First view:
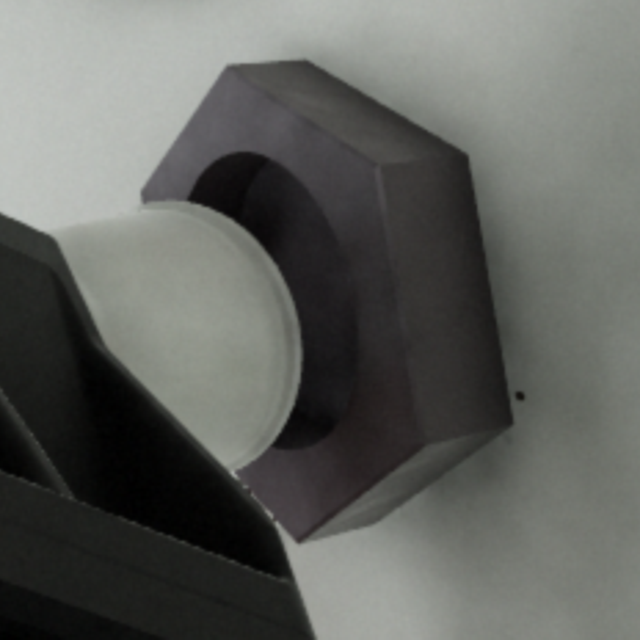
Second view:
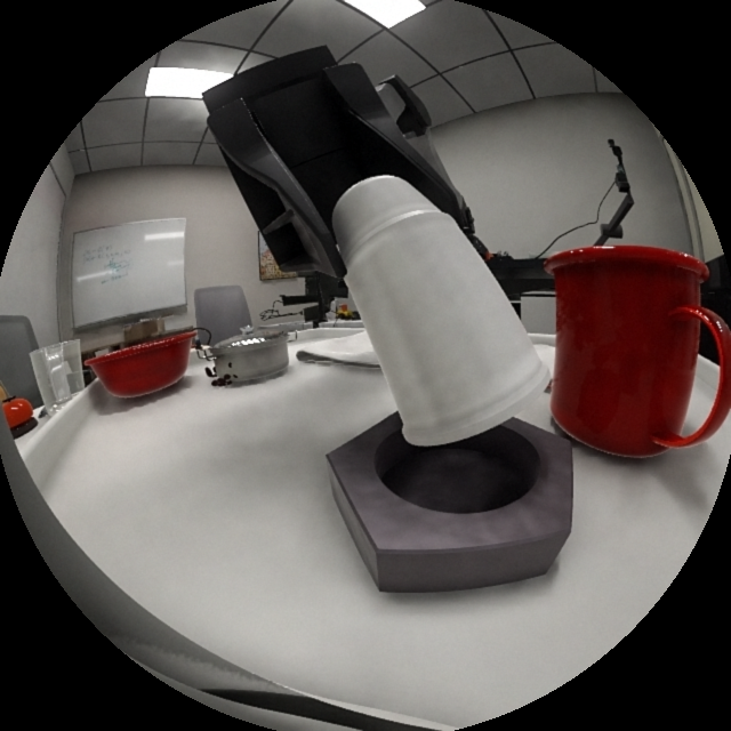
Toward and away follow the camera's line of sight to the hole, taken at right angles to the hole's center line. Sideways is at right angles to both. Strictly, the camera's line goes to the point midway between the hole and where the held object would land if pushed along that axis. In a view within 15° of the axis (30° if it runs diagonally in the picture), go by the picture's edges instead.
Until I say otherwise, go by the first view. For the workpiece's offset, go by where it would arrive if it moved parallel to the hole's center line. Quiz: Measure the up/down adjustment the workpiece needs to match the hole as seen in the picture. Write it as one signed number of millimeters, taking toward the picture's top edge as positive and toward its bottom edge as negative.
+4.0 mm
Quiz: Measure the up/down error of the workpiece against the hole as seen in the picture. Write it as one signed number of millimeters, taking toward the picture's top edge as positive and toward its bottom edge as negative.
-4.0 mm
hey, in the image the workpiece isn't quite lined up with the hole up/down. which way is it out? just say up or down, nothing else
down
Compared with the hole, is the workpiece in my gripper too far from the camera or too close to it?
It's too far from the camera.
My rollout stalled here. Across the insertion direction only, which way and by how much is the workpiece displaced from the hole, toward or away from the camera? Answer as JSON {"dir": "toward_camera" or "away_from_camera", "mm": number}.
{"dir": "away_from_camera", "mm": 3.7}
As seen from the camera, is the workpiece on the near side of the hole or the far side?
far
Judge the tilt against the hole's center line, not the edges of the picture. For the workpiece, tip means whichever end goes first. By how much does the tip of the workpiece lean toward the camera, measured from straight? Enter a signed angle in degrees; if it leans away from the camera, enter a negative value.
-26°
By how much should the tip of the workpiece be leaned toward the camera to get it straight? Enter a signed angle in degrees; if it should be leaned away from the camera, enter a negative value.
26°
